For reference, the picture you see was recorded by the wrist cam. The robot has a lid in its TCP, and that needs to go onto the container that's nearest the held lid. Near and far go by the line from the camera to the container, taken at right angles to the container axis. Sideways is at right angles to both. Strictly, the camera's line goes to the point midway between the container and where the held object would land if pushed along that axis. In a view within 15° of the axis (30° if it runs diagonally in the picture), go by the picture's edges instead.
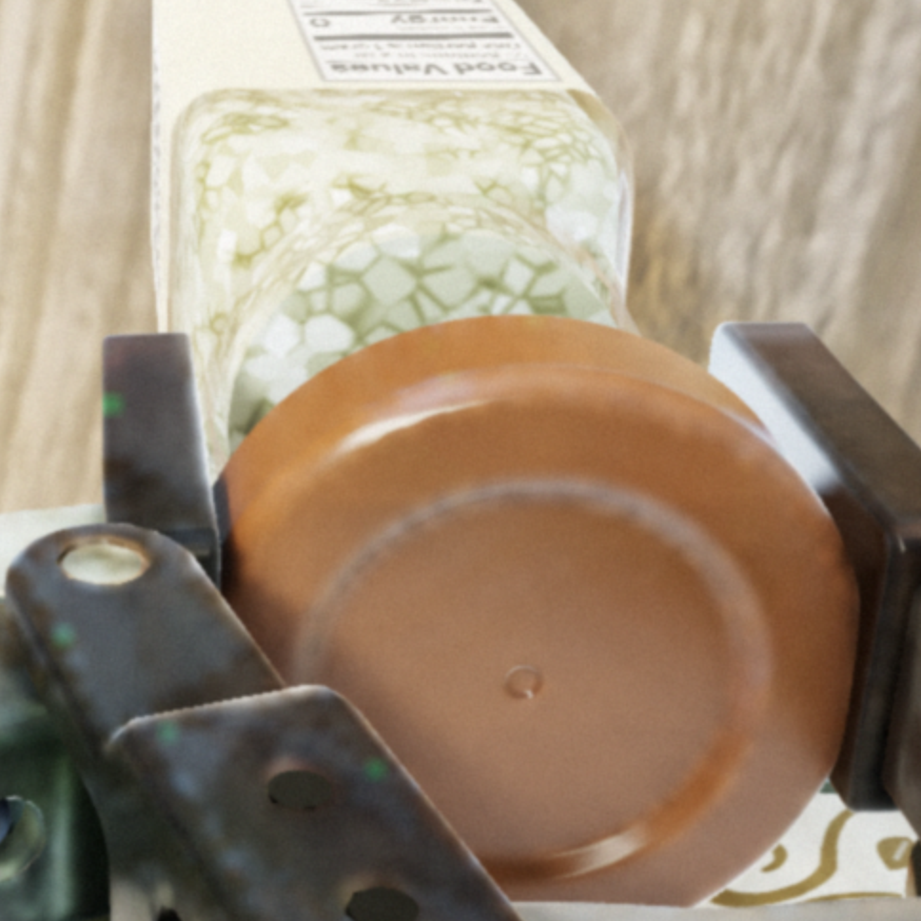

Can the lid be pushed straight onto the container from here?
No. Shift the lid 0.0022 m toward the camera. Then slide it straight on.
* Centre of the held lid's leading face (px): (495, 604)
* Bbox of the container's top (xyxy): [212, 223, 659, 626]
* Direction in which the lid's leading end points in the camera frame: [0.03, -0.34, 0.94]
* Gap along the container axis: 0.0255 m
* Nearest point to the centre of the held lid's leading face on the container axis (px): (489, 577)
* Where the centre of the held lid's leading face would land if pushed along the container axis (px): (438, 455)
